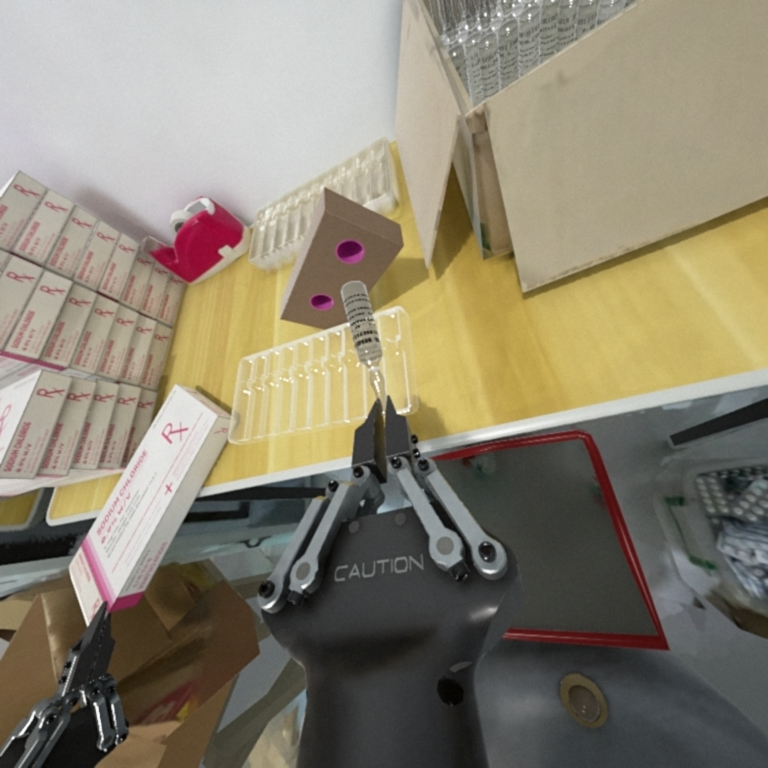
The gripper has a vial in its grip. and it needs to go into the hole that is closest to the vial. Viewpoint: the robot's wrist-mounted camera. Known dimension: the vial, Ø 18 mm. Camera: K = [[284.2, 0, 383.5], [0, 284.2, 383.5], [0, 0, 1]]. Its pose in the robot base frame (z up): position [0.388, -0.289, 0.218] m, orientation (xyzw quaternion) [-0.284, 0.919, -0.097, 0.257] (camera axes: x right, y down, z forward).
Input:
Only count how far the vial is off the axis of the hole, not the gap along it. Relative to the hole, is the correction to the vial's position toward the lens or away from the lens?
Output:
Toward the lens
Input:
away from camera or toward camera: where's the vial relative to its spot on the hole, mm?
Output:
away from camera, 6.1 mm
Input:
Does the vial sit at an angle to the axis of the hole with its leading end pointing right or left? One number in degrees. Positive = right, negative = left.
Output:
-10
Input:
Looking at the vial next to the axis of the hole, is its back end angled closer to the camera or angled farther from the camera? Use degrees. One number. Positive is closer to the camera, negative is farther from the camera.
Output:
-13
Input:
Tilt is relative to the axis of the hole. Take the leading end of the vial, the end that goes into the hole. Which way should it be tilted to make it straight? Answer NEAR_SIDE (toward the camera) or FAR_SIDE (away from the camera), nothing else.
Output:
FAR_SIDE
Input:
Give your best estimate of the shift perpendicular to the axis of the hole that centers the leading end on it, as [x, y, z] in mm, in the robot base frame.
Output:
[-2.0, -2.0, 5.4]
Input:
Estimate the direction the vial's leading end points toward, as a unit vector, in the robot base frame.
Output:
[0.72, -0.64, 0.27]
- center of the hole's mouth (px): [350, 252]
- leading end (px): [352, 287]
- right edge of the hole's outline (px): [363, 251]
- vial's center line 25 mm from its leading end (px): [361, 319]
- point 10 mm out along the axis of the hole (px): [351, 262]
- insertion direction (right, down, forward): [-0.10, -0.91, 0.39]
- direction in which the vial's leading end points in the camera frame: [-0.25, -0.95, 0.17]
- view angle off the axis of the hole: 42°
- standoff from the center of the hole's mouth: 27.4 mm
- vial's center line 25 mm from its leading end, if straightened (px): [354, 316]
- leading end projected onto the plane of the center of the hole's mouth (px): [350, 258]
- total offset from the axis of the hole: 6.1 mm
